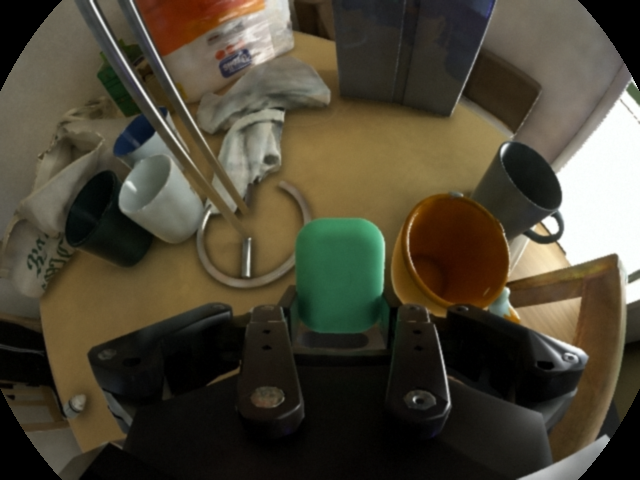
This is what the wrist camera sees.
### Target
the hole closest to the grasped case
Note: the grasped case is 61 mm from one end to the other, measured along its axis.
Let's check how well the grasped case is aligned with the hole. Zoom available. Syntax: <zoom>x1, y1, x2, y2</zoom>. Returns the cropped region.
<zoom>200, 180, 480, 460</zoom>
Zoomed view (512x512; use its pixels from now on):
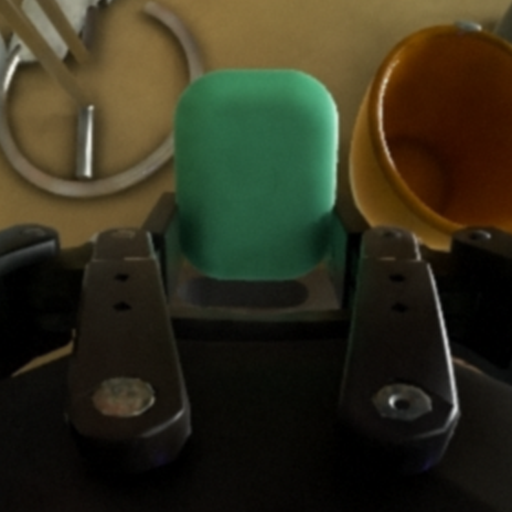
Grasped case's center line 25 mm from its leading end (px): (255, 196)
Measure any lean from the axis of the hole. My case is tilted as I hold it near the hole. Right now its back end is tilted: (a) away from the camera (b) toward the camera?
b
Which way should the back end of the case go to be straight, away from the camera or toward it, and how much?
Away from the camera, 3 degrees.
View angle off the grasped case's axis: 62 degrees
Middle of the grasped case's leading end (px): (253, 275)
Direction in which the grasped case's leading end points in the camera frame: [0.01, 0.99, 0.11]
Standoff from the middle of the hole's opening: 19 mm
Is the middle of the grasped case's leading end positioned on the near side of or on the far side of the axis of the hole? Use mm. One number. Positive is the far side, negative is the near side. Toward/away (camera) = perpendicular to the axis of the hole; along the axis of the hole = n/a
-26
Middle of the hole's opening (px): (243, 291)
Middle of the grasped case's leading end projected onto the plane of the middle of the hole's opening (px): (252, 328)
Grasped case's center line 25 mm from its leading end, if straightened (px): (255, 195)
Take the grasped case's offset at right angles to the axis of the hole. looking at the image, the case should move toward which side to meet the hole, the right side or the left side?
the left side
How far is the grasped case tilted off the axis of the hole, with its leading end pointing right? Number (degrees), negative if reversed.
0
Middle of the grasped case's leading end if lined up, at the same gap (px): (244, 244)
